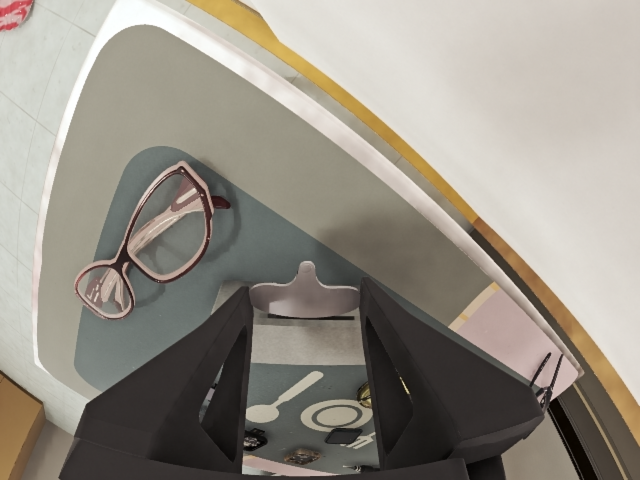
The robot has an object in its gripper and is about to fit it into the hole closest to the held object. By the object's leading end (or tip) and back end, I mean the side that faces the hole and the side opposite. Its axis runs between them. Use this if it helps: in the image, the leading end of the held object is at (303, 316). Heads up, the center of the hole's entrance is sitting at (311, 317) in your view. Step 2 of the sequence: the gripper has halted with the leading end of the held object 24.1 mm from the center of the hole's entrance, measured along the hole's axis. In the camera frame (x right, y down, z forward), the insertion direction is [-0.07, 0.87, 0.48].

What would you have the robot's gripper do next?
Swing the object's back end 3 degrees farther from the camera, pivoting on its leading end. Shift the object 3.7 mm right and 25.1 mm farther from the camera. Then slide it straight in.

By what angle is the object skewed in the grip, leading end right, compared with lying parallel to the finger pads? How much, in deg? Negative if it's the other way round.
-5
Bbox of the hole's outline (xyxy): [266, 314, 355, 320]
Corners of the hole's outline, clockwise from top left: (267, 314), (354, 316), (355, 320), (266, 318)
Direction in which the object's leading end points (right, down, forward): [-0.09, 0.84, 0.53]
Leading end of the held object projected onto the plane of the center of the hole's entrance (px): (301, 354)
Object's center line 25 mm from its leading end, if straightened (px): (305, 264)
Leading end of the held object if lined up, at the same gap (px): (314, 280)
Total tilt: 3 degrees
